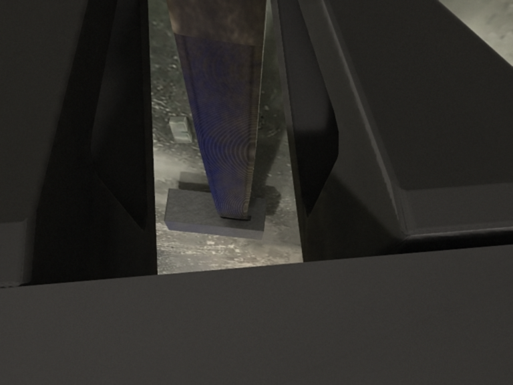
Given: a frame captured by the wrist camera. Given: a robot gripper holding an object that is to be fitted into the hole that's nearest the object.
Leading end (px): (232, 215)
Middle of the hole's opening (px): (235, 217)
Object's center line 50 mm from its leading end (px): (230, 194)
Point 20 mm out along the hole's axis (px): (235, 209)
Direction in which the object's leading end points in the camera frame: [-0.02, 0.26, 0.97]
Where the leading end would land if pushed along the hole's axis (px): (232, 217)
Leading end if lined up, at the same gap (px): (235, 215)
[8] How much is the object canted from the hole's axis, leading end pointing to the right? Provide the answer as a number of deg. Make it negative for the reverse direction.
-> +1
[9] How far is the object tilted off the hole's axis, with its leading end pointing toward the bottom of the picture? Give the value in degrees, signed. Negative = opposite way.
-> 0
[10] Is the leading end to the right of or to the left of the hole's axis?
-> Left
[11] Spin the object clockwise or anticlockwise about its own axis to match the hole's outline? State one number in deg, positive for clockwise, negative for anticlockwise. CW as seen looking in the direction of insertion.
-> -3
